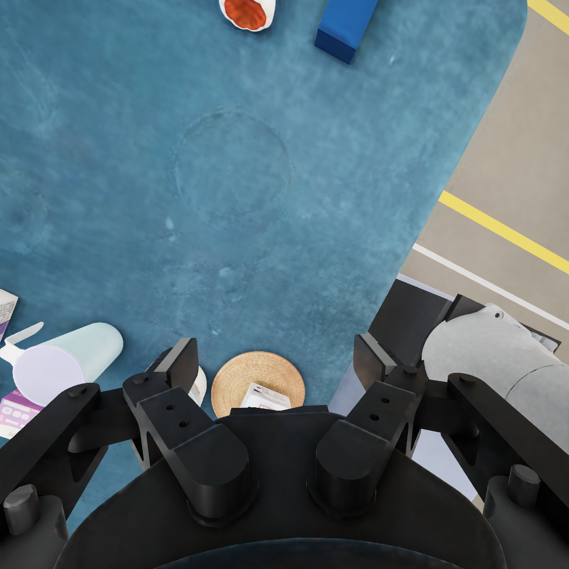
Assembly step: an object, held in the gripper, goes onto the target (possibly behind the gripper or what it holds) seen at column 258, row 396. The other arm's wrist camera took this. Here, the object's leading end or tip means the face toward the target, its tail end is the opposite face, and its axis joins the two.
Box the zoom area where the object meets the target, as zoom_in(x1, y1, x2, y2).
zoom_in(200, 330, 370, 500)
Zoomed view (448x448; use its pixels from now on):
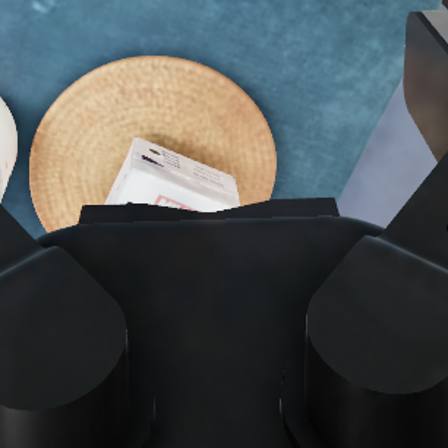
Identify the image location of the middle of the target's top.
(152, 175)
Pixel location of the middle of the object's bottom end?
(147, 235)
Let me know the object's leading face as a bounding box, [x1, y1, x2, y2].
[61, 135, 233, 332]
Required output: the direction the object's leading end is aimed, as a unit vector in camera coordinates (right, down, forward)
[-0.07, -0.08, 0.99]
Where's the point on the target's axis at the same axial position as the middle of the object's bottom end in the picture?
(150, 201)
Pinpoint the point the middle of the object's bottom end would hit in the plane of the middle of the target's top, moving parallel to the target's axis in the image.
(149, 207)
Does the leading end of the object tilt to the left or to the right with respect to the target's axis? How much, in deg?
Left, 1°
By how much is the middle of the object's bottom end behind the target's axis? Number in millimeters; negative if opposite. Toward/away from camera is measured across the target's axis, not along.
22.8
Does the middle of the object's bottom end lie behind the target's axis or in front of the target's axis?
Behind
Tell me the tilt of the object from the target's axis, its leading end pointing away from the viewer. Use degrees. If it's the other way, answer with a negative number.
8
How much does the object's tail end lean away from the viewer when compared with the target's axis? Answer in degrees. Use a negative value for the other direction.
-8
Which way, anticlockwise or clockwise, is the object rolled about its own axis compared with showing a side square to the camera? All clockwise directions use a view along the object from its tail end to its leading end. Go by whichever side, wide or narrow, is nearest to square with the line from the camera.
Clockwise
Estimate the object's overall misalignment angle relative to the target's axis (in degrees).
8°
